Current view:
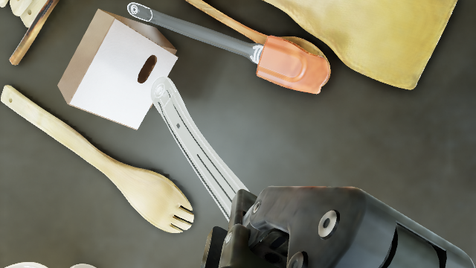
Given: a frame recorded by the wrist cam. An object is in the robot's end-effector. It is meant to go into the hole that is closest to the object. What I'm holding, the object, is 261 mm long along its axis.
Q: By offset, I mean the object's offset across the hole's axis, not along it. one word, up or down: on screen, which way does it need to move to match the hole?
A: up
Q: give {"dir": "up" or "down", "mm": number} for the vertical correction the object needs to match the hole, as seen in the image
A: {"dir": "up", "mm": 9.6}
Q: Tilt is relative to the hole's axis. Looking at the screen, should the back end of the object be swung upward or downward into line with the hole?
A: upward
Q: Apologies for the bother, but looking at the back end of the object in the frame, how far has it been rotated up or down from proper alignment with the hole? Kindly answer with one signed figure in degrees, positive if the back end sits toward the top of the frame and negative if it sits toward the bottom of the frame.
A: -10°
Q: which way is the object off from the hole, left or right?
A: right
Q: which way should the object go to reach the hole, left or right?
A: left
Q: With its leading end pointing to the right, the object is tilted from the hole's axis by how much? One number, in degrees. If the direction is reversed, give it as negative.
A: 5
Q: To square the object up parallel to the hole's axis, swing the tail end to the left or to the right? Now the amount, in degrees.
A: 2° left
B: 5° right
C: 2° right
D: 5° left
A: B
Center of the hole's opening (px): [147, 69]
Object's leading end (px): [155, 82]
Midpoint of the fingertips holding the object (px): [242, 220]
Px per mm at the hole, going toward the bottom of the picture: 1.2
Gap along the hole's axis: 6.3 mm
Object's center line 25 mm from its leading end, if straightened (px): [168, 91]
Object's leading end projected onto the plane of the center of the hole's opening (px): [152, 79]
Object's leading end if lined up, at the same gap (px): [149, 71]
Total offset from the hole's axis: 10.2 mm
